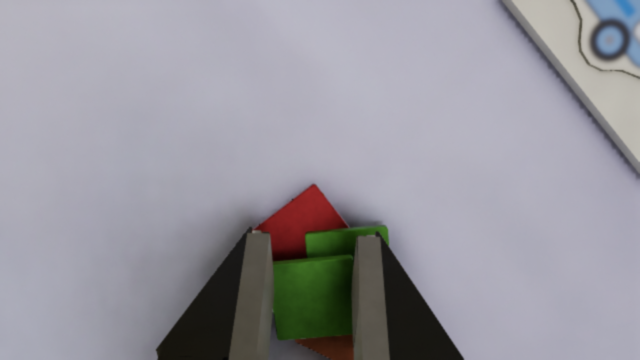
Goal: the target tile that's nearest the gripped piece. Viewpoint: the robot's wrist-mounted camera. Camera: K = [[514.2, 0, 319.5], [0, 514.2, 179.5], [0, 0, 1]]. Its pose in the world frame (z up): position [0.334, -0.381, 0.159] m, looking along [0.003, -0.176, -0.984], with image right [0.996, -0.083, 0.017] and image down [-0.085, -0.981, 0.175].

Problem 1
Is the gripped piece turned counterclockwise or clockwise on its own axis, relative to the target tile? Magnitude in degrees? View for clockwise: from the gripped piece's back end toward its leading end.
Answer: 1.3 degrees counterclockwise
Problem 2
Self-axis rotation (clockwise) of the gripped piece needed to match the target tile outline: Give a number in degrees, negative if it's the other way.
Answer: 1.3
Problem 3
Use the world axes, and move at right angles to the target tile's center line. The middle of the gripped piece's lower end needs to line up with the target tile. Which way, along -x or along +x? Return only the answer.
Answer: +x
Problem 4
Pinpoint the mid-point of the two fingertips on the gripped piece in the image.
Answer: (313,266)
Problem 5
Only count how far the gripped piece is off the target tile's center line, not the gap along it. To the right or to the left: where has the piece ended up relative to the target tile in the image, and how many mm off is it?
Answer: To the left, 11.6 mm
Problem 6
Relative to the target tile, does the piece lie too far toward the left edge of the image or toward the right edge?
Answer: It lies too far toward the left edge.
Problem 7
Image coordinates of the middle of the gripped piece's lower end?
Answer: (314,295)
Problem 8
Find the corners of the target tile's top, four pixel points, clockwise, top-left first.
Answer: (304,233), (388,226), (393,305), (311,312)
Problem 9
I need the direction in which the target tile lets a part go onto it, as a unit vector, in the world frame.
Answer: [0.00, 0.00, -1.00]
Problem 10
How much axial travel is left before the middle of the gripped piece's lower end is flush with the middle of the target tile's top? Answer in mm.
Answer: 2.6 mm
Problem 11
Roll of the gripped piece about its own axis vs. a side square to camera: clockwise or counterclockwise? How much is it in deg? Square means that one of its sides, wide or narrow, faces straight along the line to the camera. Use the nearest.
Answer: 8.6 degrees counterclockwise
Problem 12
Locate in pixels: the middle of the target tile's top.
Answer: (349,270)
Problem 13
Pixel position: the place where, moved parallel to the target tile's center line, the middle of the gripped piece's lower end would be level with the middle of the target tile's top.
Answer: (314,292)
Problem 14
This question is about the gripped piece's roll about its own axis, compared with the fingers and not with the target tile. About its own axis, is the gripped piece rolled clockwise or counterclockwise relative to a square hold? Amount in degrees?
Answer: 7.2 degrees counterclockwise
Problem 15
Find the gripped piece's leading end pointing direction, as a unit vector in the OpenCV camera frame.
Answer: [0.01, -0.27, 0.96]
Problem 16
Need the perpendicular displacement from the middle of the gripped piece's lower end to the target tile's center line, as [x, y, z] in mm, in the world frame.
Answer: [11.5, 6.3, 0.0]
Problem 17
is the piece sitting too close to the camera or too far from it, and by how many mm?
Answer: too far from the camera, 6.1 mm
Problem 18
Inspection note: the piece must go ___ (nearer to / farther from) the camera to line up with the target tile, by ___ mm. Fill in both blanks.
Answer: Nearer to, 6.1 mm
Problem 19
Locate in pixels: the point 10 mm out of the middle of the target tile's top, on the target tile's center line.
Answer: (351,282)
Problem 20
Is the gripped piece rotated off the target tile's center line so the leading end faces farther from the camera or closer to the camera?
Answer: Closer
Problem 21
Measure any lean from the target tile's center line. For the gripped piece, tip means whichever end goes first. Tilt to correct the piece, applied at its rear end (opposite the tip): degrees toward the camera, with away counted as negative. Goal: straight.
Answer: 5.6°
